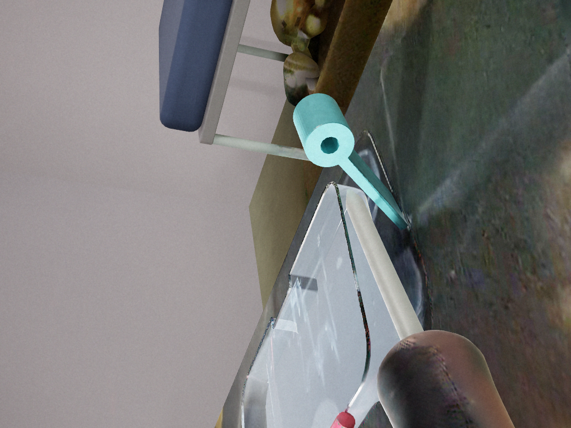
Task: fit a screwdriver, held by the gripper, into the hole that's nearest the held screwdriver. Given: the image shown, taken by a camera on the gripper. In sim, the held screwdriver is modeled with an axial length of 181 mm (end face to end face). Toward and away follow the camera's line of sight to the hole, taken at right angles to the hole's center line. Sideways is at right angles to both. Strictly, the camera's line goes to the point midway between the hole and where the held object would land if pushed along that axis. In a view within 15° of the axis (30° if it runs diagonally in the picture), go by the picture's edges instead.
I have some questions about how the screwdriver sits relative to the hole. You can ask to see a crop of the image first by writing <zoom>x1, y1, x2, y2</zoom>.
<zoom>280, 110, 430, 260</zoom>
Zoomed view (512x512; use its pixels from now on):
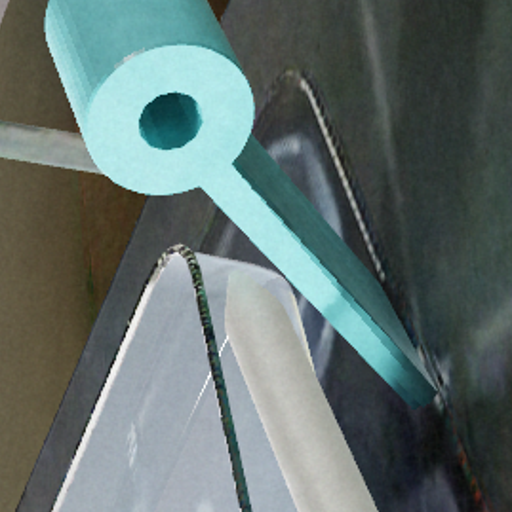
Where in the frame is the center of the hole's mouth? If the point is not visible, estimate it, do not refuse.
(170, 121)
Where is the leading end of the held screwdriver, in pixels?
(237, 277)
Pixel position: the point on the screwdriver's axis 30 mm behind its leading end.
(312, 458)
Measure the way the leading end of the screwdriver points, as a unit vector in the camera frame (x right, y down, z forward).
[-0.12, -0.51, 0.85]
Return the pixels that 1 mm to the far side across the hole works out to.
8.4
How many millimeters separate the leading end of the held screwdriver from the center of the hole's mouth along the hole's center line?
29.2 mm
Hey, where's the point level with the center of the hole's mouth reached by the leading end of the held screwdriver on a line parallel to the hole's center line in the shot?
(167, 120)
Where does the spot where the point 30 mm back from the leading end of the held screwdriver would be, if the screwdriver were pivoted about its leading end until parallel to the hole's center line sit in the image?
(327, 480)
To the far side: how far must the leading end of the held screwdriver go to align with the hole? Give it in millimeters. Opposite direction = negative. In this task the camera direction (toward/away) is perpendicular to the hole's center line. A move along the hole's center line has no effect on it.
0.3
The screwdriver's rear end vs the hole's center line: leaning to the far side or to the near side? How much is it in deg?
near side, 5.2 degrees
